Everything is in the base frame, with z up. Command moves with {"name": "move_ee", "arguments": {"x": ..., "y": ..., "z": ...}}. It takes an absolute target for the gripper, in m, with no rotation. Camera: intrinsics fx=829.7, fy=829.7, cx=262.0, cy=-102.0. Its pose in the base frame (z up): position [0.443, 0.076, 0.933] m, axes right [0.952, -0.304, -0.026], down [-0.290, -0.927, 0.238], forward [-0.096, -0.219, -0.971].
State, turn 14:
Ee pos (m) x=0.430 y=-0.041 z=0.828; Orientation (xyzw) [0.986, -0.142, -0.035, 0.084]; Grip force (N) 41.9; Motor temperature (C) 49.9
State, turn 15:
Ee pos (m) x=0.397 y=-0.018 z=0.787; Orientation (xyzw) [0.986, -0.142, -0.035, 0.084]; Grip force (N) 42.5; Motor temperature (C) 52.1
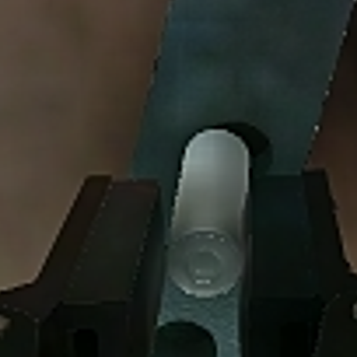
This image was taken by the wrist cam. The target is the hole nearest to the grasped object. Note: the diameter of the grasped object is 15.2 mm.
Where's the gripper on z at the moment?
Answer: 0.787 m

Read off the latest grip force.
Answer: 42.5 N
